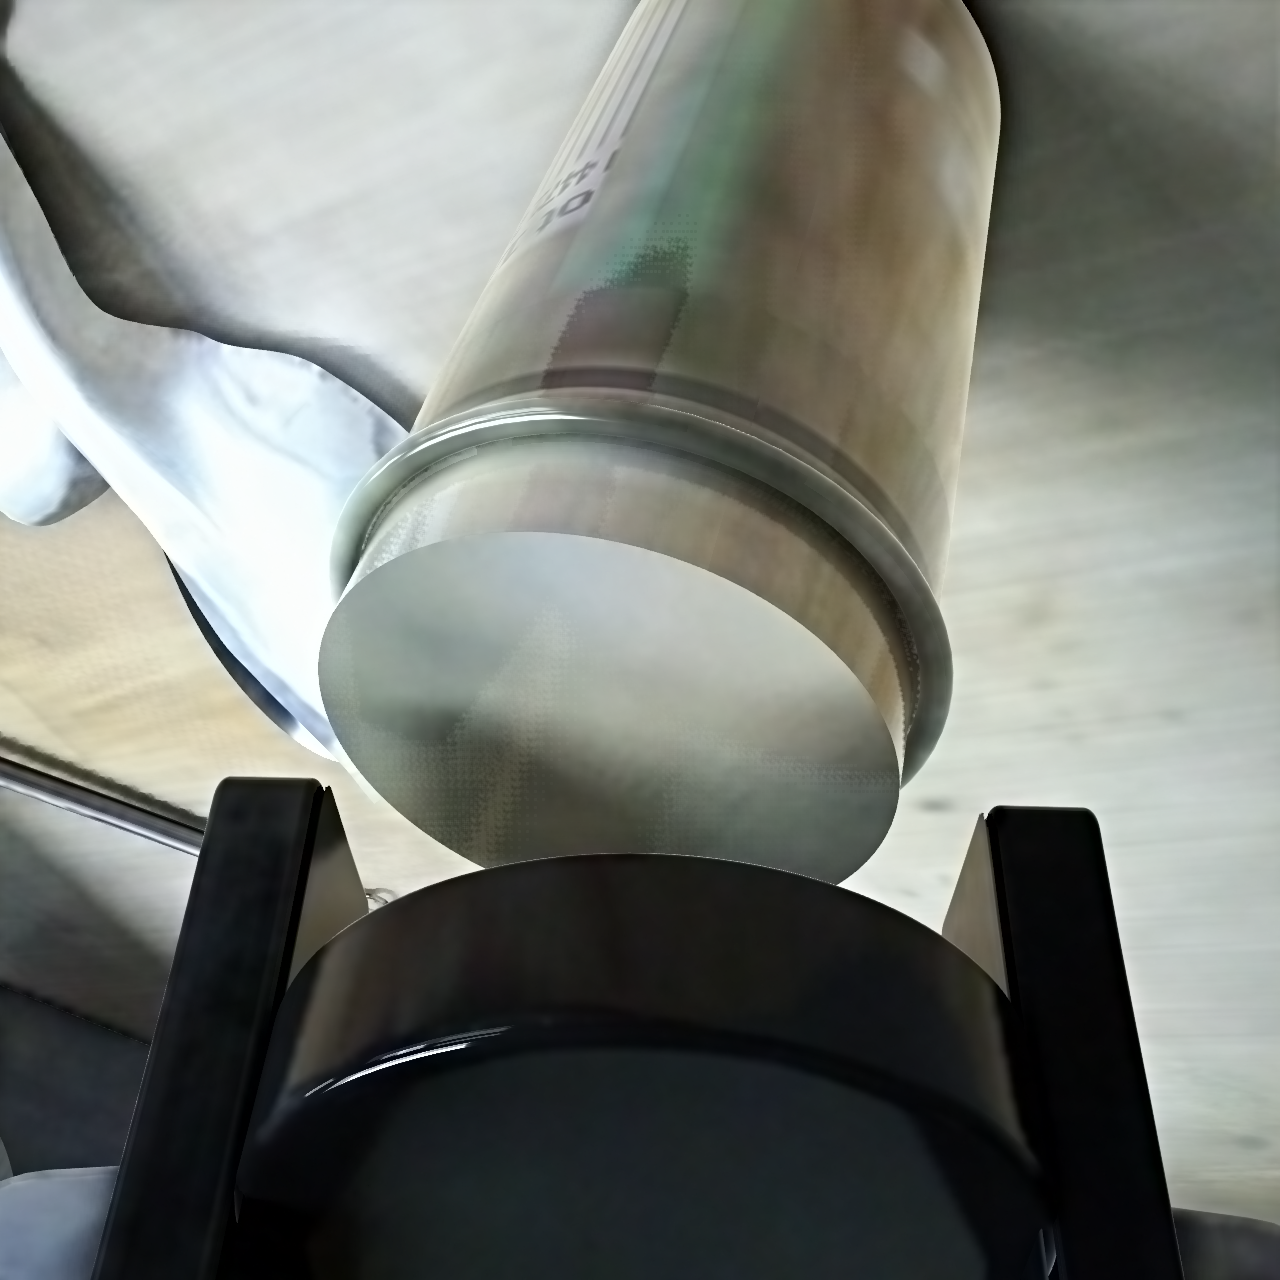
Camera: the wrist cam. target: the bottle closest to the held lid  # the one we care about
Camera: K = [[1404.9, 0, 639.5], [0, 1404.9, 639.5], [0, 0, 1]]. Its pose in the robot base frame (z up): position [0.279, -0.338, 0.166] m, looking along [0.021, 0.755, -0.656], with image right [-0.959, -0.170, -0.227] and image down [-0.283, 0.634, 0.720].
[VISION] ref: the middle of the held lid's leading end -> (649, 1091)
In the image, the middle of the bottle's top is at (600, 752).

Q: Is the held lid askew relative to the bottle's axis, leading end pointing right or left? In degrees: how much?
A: Left, 10°
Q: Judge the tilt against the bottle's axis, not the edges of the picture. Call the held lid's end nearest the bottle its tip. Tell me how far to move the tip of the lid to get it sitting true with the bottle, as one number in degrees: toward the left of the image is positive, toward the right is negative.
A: -10°
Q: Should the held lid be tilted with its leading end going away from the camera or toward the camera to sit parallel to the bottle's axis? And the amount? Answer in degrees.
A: Toward, 8°
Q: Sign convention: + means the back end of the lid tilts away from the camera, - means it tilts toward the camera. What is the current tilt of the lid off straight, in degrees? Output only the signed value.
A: -8
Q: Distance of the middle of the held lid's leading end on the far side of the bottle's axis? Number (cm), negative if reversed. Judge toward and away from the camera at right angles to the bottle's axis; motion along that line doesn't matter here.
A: 0.37
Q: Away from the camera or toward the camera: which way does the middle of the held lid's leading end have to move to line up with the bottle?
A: Toward
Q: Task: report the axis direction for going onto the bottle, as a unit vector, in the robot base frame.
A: [0.00, 0.00, -1.00]
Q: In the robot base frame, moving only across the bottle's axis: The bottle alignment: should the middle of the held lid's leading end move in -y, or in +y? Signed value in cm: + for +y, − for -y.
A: -0.34
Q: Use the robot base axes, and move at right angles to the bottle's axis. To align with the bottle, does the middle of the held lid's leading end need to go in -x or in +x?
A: +x
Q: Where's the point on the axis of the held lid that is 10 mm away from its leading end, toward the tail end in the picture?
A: (643, 1238)
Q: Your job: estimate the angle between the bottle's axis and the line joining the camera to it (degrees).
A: 54°
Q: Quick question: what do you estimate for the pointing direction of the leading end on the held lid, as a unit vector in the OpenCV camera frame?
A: [0.04, -0.67, 0.74]
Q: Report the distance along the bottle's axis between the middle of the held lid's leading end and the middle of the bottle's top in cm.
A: 2.30 cm
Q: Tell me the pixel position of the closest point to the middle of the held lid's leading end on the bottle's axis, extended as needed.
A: (513, 1026)
